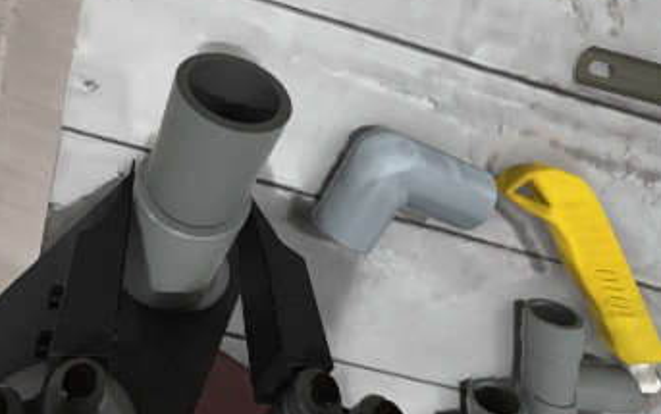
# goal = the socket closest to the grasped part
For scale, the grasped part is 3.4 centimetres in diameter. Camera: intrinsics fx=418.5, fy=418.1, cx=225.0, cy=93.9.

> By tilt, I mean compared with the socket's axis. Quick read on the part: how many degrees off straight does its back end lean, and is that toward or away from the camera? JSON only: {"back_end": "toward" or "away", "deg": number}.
{"back_end": "toward", "deg": 12}
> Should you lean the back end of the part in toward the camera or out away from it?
away
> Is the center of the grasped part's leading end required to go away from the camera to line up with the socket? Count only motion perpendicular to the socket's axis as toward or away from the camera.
yes
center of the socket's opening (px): (174, 259)
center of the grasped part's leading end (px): (165, 258)
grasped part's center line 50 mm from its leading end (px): (204, 164)
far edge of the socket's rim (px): (185, 226)
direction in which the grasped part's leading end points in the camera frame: [-0.30, 0.74, 0.60]
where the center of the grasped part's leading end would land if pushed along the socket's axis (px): (161, 268)
